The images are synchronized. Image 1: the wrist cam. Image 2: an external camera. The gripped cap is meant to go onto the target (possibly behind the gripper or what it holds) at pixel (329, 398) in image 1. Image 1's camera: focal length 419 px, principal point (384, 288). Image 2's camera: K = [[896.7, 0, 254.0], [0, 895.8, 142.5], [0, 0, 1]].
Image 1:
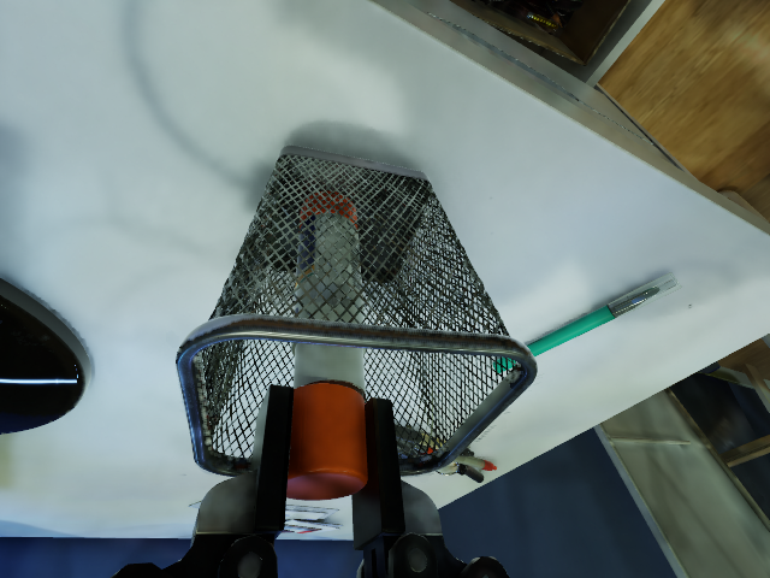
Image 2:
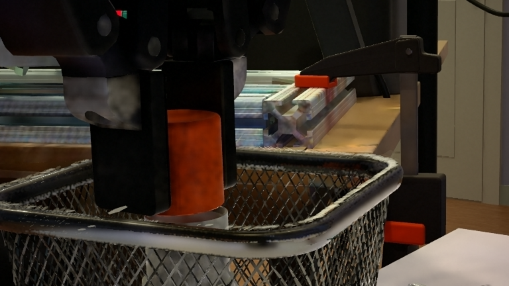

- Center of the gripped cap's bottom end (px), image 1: (321, 404)
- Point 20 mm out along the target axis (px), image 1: (329, 459)
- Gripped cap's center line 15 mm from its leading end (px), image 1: (320, 451)
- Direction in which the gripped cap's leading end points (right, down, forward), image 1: [-0.08, -0.74, 0.66]
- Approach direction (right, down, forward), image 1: [-0.09, -0.74, 0.66]
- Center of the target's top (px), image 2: (185, 212)
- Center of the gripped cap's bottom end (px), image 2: (175, 203)
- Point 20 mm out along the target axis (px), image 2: (183, 143)
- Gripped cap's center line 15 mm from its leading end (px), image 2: (173, 151)
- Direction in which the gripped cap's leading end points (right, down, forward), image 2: [0.03, 0.98, 0.18]
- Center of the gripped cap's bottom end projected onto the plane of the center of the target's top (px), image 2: (176, 214)
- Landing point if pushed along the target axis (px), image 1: (321, 395)
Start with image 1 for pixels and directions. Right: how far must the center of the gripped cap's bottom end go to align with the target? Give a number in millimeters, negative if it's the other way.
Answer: 2.5
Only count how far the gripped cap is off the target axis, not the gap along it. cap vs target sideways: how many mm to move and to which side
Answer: 2.5 mm, right
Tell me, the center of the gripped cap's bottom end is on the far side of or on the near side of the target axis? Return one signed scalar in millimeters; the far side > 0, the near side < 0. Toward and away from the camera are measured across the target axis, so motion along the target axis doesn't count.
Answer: -2.0
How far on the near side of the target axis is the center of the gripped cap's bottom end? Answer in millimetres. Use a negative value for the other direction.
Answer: 2.0
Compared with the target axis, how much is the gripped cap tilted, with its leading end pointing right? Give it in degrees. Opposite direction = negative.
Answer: 1
